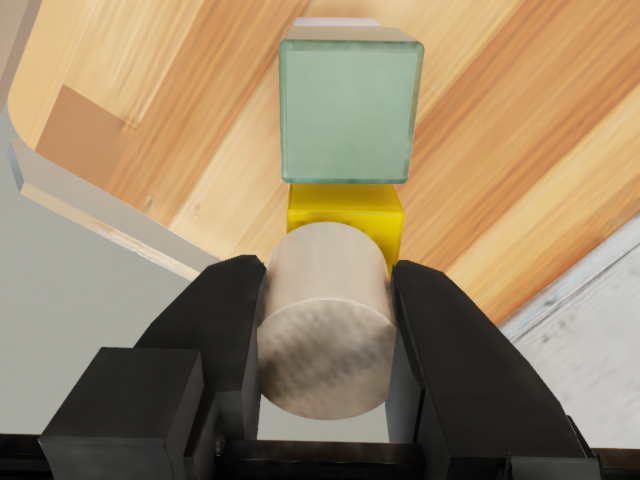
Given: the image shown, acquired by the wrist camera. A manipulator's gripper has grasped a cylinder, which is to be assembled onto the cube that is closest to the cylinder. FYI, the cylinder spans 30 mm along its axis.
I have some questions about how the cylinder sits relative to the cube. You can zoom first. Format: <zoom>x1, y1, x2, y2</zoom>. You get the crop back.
<zoom>130, 170, 440, 480</zoom>
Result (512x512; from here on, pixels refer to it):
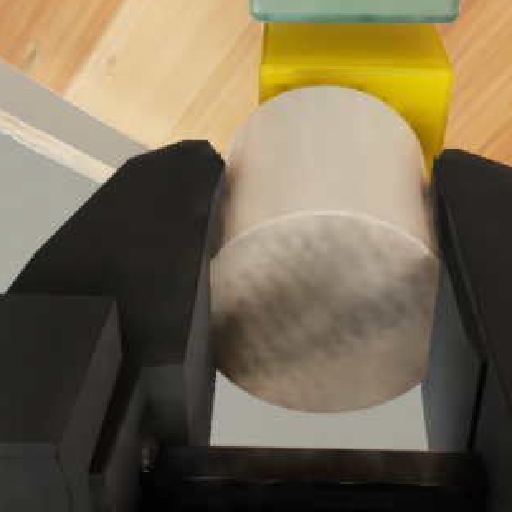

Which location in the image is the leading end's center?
[324, 174]

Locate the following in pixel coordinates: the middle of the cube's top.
[351, 152]

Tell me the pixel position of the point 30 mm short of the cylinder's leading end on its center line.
[325, 322]

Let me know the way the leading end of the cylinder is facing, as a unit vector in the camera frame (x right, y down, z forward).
[0.01, -0.46, 0.89]

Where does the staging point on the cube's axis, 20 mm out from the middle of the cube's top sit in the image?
[359, 240]

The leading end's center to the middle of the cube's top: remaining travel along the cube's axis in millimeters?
5.7 mm

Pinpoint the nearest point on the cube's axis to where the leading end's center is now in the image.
[353, 174]

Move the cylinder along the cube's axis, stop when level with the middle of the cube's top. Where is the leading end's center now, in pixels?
[323, 152]

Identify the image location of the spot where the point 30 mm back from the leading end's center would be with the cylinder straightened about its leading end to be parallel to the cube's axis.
[330, 335]

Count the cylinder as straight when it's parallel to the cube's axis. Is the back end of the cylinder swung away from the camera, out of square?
No

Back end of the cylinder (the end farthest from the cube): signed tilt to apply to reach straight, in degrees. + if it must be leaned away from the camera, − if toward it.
4°

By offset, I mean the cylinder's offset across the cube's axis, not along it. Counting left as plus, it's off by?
4.2 mm

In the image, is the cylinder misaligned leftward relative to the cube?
Yes

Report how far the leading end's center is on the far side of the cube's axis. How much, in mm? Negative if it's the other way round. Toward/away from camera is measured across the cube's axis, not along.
-0.4
